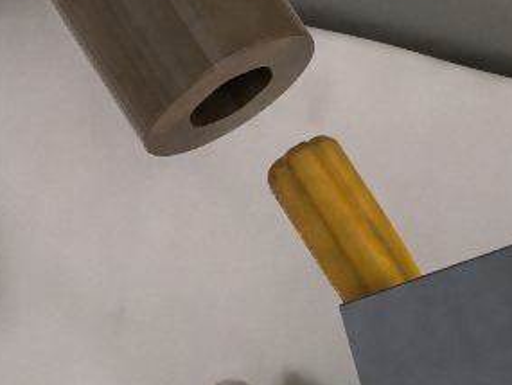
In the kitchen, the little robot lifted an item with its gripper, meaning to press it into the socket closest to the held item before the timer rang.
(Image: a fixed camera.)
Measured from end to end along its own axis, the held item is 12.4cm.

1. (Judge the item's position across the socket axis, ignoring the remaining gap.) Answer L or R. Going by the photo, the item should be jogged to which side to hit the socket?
L

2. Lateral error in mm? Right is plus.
3.4 mm
